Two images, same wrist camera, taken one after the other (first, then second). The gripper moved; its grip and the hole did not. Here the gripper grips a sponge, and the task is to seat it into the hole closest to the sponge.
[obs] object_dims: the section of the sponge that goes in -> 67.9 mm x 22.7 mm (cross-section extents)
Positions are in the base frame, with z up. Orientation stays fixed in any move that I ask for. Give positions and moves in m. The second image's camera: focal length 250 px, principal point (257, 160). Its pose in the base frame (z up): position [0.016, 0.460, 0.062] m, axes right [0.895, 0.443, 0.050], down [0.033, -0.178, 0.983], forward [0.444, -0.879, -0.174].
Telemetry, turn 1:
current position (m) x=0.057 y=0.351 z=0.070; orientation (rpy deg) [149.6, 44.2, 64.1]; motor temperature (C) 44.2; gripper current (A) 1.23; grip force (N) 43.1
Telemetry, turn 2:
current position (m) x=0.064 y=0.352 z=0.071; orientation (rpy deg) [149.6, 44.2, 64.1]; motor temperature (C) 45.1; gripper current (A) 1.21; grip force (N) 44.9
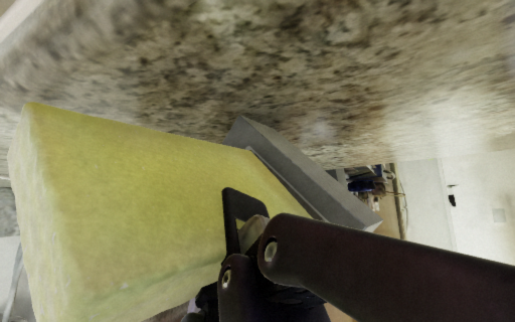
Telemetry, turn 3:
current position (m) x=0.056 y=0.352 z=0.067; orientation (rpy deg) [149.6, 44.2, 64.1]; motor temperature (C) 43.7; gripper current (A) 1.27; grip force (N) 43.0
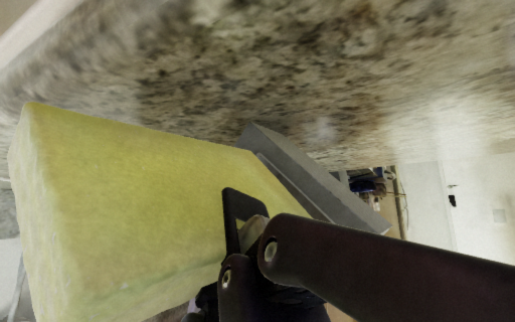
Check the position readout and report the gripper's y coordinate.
0.352
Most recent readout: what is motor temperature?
43.7 C
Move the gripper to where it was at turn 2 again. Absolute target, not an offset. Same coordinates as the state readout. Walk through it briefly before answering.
Now at x=0.056 y=0.352 z=0.067
Move by x=0.008 y=0.000 z=0.004
x: 0.056 + 0.008 = 0.064
y: 0.352 + 0.000 = 0.352
z: 0.067 + 0.004 = 0.071
Answer: x=0.064 y=0.352 z=0.071
